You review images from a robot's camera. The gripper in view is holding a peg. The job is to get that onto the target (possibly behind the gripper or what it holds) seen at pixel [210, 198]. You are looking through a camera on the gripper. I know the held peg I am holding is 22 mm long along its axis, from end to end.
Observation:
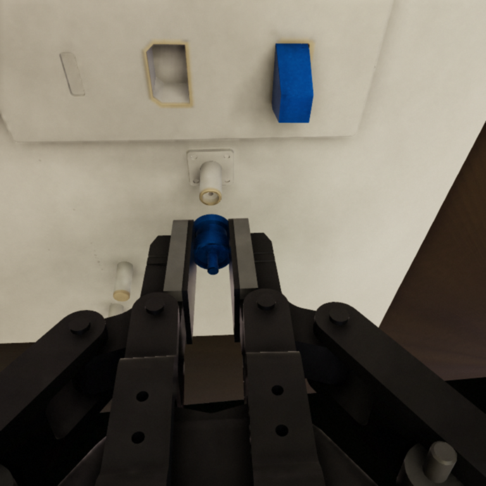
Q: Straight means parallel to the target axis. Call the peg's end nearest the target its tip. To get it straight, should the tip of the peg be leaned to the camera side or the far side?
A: Lean it 9° to the camera side.
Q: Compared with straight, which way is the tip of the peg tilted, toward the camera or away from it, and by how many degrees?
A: Away from the camera, 9°
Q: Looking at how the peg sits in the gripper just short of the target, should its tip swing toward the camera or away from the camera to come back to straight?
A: Its tip should swing 9° toward the camera.
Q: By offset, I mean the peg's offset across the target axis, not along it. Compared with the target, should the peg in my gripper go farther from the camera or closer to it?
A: It should go closer to the camera.
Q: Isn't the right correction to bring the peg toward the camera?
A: Yes
